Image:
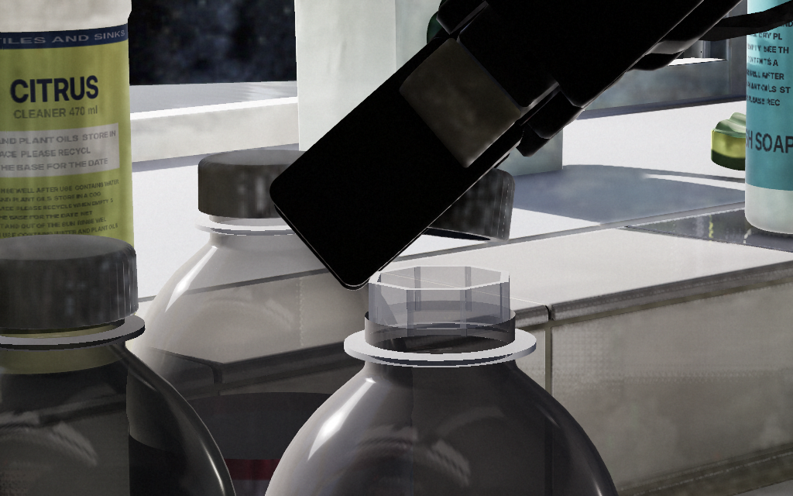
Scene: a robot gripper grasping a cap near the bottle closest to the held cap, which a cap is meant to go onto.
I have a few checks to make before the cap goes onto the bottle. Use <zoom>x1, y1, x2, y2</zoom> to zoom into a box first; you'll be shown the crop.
<zoom>270, 90, 570, 390</zoom>
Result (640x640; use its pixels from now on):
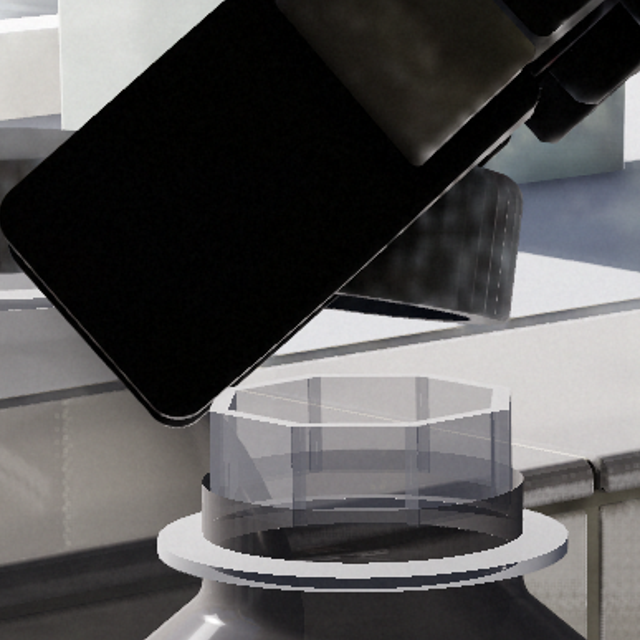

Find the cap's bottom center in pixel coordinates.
(318, 299)

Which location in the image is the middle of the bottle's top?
(361, 398)

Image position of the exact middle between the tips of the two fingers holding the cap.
(83, 331)

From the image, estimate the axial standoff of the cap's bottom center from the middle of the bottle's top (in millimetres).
7.1 mm

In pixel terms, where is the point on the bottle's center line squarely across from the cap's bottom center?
(360, 307)

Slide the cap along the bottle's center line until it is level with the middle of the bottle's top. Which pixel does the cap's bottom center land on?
(319, 389)

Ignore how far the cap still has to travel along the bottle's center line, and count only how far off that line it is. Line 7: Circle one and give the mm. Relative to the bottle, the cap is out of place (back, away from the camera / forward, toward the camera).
Back, away from the camera, 3.9 mm

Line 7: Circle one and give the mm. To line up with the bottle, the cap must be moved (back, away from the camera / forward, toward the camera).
Forward, toward the camera, 3.9 mm

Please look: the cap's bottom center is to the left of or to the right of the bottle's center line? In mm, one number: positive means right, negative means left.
-3.3

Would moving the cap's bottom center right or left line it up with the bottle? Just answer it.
Right

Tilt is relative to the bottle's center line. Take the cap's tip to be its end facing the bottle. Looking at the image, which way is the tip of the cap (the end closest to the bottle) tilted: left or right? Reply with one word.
left

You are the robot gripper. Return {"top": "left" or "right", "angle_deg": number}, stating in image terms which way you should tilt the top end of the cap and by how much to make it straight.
{"top": "left", "angle_deg": 8}

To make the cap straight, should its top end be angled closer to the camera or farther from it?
It should be angled closer to the camera.

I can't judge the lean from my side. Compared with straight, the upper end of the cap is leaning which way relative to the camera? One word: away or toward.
away
